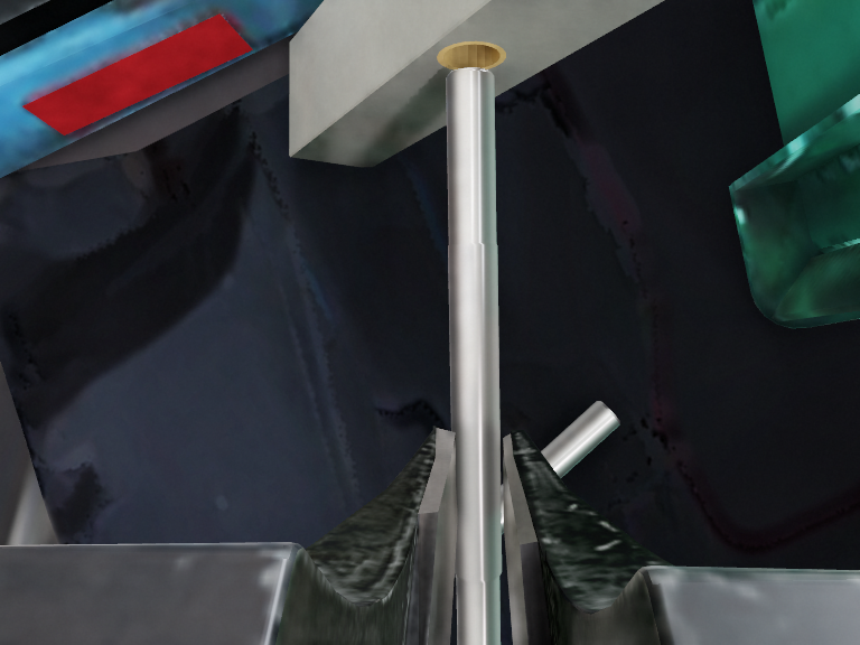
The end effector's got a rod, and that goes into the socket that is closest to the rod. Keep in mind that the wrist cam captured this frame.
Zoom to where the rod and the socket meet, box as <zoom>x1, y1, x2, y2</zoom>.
<zoom>370, 10, 600, 240</zoom>
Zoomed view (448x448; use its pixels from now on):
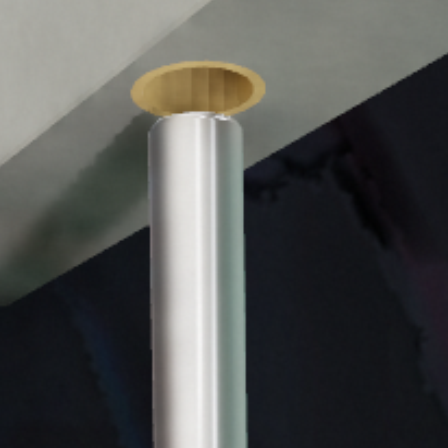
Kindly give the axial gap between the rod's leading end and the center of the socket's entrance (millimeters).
1.8
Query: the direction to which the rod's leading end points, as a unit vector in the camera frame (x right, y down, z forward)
[-0.02, -1.00, -0.06]
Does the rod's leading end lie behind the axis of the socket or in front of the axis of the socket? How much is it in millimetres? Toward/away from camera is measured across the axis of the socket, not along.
3.4 mm behind
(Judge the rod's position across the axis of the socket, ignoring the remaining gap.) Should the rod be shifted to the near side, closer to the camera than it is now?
Yes
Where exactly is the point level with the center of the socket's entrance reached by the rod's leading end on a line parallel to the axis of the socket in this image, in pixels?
(195, 106)
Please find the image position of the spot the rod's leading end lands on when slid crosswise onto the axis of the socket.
(198, 109)
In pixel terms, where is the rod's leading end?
(195, 123)
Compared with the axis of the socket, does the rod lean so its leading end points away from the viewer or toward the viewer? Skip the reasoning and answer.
toward
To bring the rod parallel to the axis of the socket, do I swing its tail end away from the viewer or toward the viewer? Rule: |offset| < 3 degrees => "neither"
toward
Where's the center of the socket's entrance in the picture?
(198, 92)
